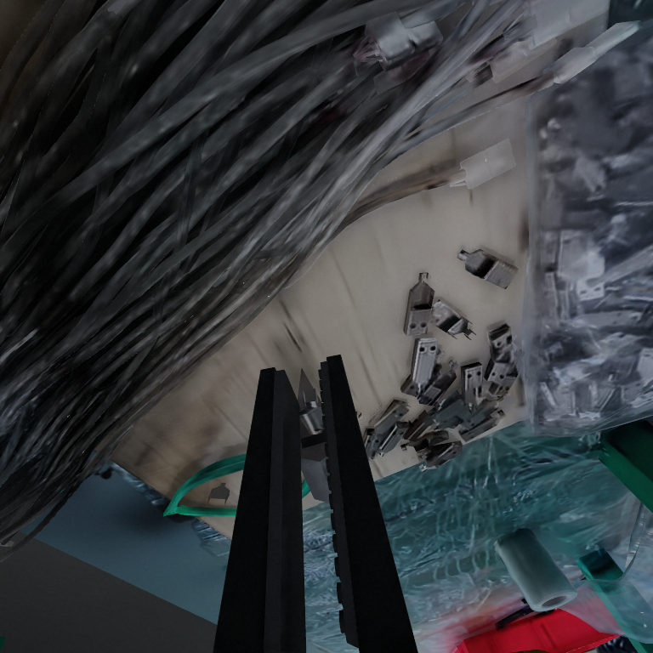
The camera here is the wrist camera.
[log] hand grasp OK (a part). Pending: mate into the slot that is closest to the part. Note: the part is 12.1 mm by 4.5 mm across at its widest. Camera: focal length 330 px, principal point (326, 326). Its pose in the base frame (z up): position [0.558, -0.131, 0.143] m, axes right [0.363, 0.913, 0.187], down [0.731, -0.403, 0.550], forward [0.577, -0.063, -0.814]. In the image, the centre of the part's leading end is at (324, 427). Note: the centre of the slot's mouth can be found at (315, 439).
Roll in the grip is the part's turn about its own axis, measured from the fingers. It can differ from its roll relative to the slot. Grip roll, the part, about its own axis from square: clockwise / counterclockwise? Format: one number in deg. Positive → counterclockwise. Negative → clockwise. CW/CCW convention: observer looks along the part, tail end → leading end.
1

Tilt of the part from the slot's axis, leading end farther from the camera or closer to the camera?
farther

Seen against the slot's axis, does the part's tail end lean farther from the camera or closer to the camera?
closer

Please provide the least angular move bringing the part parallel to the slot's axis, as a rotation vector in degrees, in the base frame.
[-4, -20, -1]

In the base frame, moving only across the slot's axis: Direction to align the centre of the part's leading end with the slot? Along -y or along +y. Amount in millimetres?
-y, 5.7 mm

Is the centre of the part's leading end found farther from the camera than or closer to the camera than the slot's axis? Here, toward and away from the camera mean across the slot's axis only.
closer

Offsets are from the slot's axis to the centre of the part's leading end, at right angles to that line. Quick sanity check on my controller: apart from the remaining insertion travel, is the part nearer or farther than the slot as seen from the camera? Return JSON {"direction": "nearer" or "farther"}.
{"direction": "nearer"}

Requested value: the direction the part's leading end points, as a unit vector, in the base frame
[0.93, -0.15, -0.35]

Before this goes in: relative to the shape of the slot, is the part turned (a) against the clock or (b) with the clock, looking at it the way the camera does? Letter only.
b

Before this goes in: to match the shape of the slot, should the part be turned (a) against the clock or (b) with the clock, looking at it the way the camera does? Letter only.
a

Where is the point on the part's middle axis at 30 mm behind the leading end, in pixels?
(311, 400)

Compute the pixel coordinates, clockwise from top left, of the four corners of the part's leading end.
(309, 424), (338, 418), (340, 429), (310, 435)

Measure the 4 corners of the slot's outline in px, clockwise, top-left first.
(300, 438), (328, 430), (330, 440), (302, 448)

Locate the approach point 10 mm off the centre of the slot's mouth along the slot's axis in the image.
(310, 425)

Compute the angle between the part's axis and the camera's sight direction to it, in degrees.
18°

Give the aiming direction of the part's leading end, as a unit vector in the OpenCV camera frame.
[0.14, 0.54, 0.83]

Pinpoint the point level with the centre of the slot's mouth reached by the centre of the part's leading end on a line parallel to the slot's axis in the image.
(330, 443)

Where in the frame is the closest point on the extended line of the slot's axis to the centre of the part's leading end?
(309, 422)
